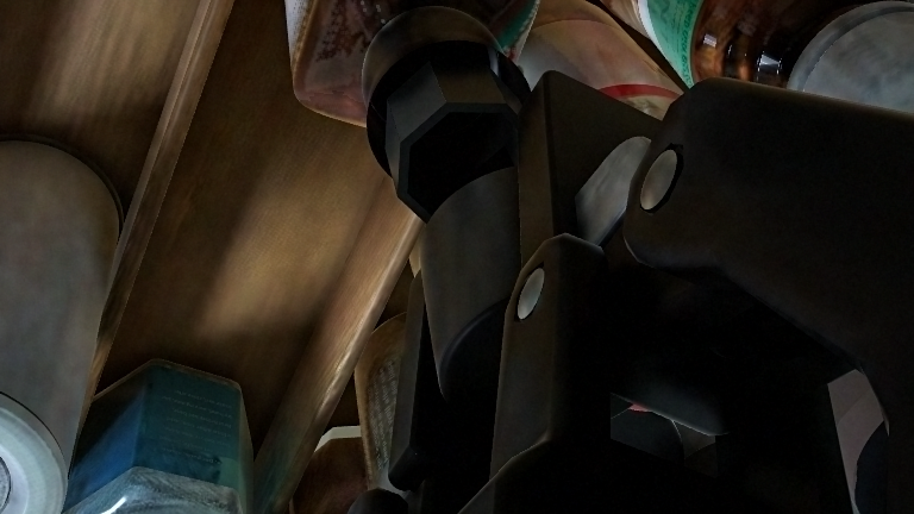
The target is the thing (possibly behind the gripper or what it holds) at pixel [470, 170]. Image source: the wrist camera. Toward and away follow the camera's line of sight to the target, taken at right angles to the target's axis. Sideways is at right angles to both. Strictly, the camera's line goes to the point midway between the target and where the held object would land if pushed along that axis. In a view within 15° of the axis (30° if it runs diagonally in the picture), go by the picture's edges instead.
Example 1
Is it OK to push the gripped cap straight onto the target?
No. Tilt the gripped cap's tail end 4° right and 12° closer to the camera, pivoting on its leading end. Move the gripped cap 2.6 mm left and 1.9 mm closer to the camera. Then push it straight on.

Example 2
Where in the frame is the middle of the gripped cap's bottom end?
(522, 244)

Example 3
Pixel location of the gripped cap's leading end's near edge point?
(490, 171)

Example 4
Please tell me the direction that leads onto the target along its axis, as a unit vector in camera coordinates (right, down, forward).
[-0.17, -0.51, 0.84]

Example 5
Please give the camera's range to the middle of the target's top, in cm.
14.7 cm

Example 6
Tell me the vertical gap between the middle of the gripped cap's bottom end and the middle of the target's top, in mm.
19.6

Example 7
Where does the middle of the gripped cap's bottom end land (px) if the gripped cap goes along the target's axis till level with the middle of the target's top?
(491, 174)
